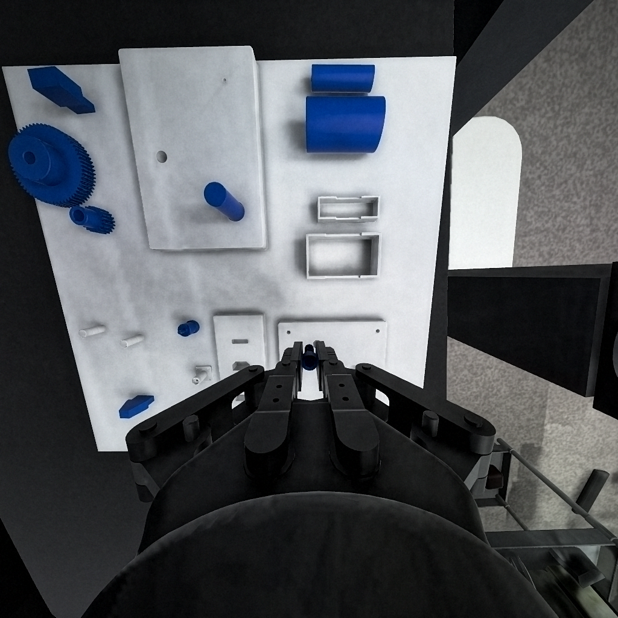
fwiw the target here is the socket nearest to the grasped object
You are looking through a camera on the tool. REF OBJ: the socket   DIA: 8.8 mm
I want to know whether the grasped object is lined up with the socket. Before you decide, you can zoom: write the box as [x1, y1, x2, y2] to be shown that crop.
[270, 280, 370, 380]
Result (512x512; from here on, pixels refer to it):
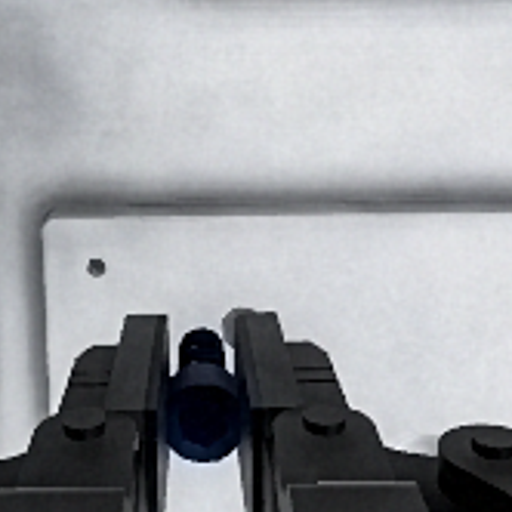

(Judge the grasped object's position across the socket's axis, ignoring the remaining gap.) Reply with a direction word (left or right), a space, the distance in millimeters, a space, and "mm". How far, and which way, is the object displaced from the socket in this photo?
left 7.8 mm

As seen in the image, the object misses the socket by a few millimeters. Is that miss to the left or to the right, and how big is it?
To the left, 7.8 mm

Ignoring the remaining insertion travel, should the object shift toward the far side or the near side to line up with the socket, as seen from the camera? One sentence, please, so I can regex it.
It should shift toward the far side.

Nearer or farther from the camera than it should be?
nearer
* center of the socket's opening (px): x=242, y=328
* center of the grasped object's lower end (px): x=201, y=349
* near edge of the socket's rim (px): x=241, y=307
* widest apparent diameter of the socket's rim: 44 px
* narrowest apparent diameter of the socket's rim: 42 px
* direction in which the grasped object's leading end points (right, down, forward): [-0.01, -0.18, 0.98]
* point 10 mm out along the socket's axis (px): x=244, y=347
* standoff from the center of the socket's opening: 25.8 mm
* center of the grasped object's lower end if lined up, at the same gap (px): x=247, y=382
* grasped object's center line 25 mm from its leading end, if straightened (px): x=200, y=414
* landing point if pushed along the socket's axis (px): x=201, y=300
